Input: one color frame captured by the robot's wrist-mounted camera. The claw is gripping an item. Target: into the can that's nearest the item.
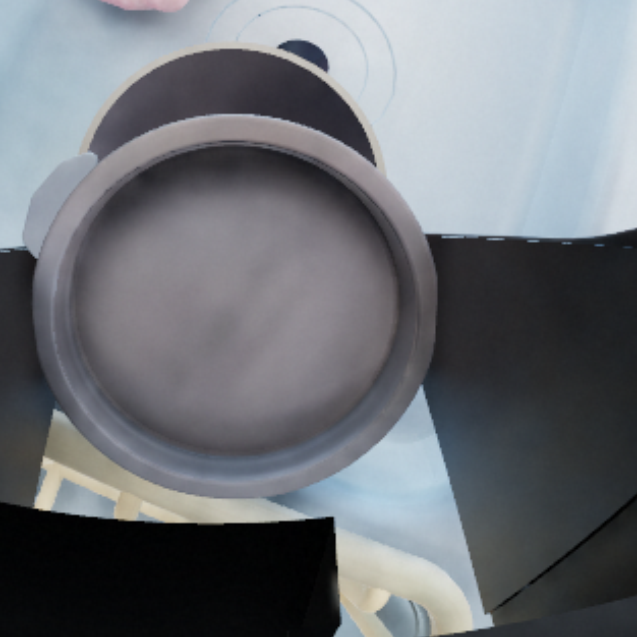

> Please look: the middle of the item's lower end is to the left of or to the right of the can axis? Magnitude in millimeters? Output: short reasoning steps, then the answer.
Leading end at (234, 312), can at (230, 184)
Gap along the axis ≈ 12.1 mm
Pushed straight in, it lands at (234, 314)
Its miss has a component of 5.0 px to the right
Scale that way ≈ 5.25 px/mm
Offset = 5.0 / 5.25 = 1.0 mm
Answer: 1.0 mm right
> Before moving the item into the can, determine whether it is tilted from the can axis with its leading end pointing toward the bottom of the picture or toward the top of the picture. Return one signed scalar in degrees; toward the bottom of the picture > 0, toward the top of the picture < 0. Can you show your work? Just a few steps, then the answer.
Leading end at (234, 312)
10 mm back along its center line: (235, 333)
If it were straight, that would be at (235, 309)
The difference has a component of 24.1 px toward the bottom of the picture
At about 6.5 px/mm, that's 24.1 / 6.5 = 3.7 mm
Its upper end leans asin(3.7 / 10) = 22° that way, so its leading end points toward the top of the picture
Answer: -22
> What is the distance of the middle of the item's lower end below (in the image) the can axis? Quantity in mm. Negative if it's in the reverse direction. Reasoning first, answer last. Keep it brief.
Leading end at (234, 312), can at (230, 184)
Gap along the axis ≈ 12.1 mm
Pushed straight in, it lands at (234, 314)
Its miss has a component of 130.6 px toward the bottom of the picture
Scale that way ≈ 5.19 px/mm
Offset = 130.6 / 5.19 = 25.2 mm
Answer: +25.2
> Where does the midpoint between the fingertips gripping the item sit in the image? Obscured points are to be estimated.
(229, 257)
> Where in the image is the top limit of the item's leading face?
(237, 139)
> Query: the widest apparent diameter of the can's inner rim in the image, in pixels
297
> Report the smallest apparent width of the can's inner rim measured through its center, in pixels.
285
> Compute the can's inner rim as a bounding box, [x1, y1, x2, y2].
[83, 49, 378, 335]
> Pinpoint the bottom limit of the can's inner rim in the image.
(229, 337)
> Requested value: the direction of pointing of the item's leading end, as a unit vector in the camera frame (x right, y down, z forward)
[-0.08, -0.34, 0.94]
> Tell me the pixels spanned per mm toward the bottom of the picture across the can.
5.0
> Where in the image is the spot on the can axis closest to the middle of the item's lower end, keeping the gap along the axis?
(230, 167)
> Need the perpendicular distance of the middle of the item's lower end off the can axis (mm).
25.2
